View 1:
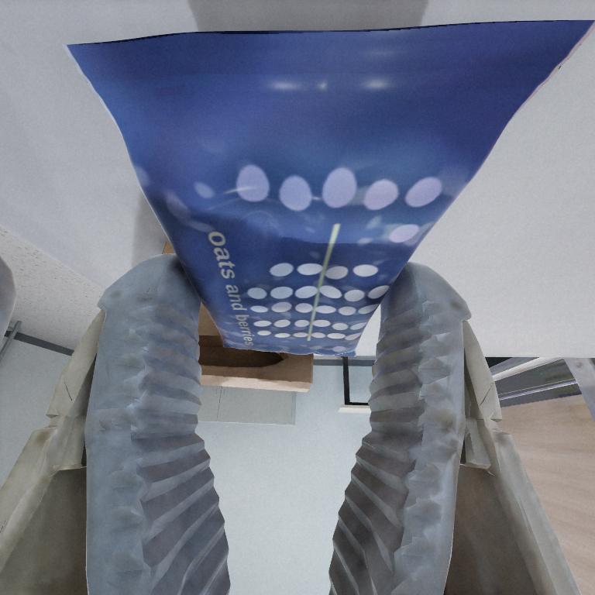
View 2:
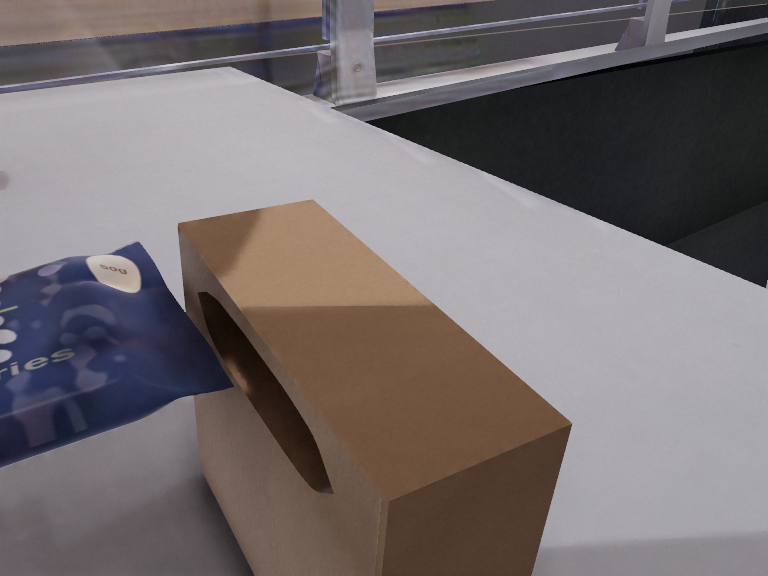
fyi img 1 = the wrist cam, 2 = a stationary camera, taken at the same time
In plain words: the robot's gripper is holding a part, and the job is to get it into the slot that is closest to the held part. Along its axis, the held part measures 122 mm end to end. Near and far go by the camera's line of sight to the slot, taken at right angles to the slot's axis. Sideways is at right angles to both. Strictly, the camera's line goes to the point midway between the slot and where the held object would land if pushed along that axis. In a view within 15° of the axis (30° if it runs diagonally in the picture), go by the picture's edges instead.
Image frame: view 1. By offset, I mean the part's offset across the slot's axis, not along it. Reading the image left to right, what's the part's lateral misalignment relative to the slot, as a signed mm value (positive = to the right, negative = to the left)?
+31.3 mm
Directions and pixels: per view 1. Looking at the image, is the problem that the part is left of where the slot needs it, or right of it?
It's right of it.
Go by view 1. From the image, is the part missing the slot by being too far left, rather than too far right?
No
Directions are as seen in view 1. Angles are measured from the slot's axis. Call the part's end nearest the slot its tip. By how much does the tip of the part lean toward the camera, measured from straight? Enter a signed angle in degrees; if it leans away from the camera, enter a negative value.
4°
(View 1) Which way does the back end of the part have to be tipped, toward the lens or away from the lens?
Toward the lens
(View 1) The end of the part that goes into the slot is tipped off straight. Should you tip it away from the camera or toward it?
away
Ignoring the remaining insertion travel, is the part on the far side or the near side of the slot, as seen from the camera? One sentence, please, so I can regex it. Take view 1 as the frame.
It is on the near side.
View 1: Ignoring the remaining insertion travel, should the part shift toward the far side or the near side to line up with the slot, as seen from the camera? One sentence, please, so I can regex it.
It should shift toward the far side.
